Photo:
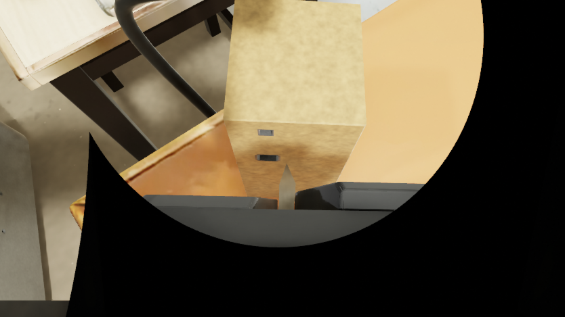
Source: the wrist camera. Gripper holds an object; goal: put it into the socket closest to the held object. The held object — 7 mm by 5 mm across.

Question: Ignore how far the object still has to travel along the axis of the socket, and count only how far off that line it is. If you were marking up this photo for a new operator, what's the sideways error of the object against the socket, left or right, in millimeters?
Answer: Right, 7 mm
